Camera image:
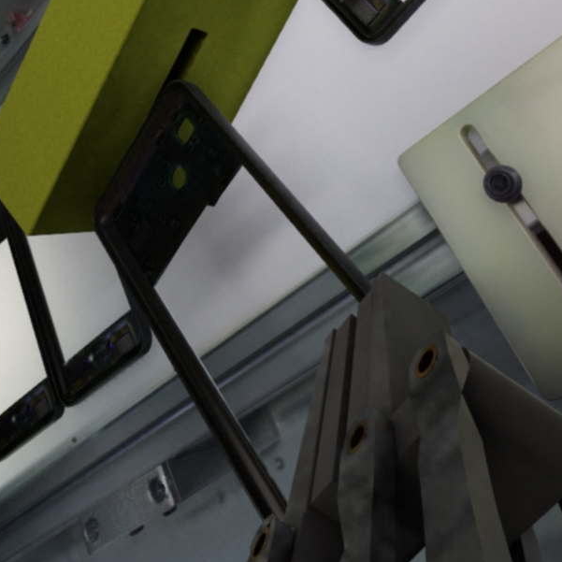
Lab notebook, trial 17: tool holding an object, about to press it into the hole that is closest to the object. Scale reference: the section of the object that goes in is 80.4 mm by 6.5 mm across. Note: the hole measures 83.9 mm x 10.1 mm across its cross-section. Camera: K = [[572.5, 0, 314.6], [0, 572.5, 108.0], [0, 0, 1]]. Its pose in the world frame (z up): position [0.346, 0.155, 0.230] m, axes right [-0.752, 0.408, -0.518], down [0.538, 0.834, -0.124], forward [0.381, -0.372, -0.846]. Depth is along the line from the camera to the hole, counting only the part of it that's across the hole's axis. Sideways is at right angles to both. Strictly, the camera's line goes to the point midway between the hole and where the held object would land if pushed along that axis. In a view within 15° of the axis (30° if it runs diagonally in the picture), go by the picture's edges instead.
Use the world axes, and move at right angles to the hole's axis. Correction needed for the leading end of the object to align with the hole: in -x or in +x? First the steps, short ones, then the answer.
Move down in the image ≈ -17.4 mm, along [0.80, 0.41, 0.44]
Move away from the camera ≈ 3.0 mm, along [0.40, 0.20, -0.90]
x: -17.4 × 0.8 + 3.0 × 0.4 = -12.7 mm
So: -x
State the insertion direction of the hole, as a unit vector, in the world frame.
[0.45, -0.89, 0.00]
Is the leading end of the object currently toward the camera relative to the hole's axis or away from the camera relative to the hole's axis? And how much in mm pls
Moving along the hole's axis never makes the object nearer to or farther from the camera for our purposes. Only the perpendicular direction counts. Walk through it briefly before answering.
Leading end at [134, 147], hole at [157, 113]
Gap along the axis ≈ 7.3 mm
Pushed straight in, it lands at [125, 138]
Its miss has a component of 4.6 px toward the camera
Scale that way ≈ 1.56 px/mm
Offset = 4.6 / 1.56 = 2.9 mm
So: toward, 2.9 mm
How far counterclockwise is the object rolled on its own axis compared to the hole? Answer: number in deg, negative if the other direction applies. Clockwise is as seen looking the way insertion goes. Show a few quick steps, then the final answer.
Across its leading end, its midline runs from [97, 209] to [174, 80]
Matched to the hole, that would run from [95, 209] to [176, 81]
So it's rolled about 2° counterclockwise
So: 2
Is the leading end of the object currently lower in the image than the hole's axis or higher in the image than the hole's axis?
lower
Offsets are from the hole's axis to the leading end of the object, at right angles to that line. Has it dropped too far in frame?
Yes
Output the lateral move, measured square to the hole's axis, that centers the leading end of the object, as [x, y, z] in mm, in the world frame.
[-12.7, -6.5, -10.4]
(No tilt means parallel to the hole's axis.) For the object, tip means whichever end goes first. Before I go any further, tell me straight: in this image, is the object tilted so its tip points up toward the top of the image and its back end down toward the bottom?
Yes
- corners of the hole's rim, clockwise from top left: [192, 27], [208, 32], [126, 192], [108, 192]
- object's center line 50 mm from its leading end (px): [193, 230]
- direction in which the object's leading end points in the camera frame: [-0.61, -0.59, 0.53]
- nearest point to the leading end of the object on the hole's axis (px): [167, 121]
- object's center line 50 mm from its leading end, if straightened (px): [205, 217]
